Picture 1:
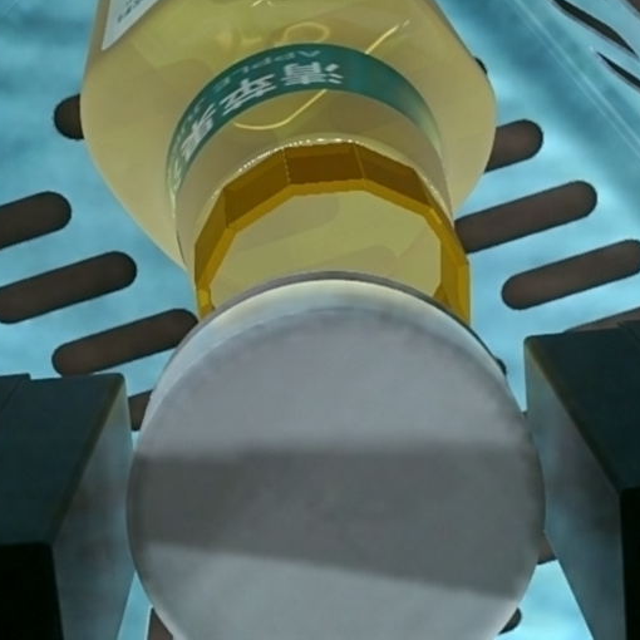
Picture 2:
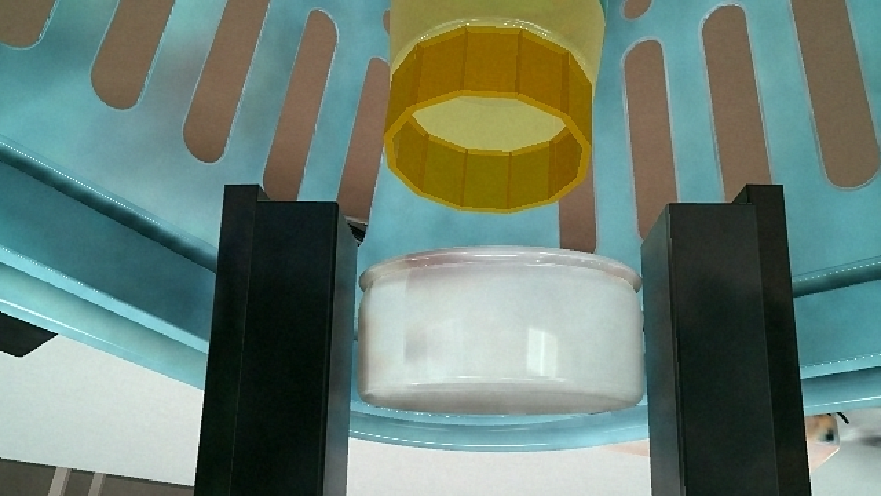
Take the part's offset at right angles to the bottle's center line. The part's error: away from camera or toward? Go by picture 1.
Away from the camera.
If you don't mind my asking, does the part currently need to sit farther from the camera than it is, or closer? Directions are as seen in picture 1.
closer
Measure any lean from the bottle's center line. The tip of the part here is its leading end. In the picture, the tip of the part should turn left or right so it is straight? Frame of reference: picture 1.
left
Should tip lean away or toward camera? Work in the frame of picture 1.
toward
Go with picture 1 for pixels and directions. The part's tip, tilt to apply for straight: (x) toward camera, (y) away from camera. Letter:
x
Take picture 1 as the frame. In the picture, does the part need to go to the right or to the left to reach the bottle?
It needs to go to the right.
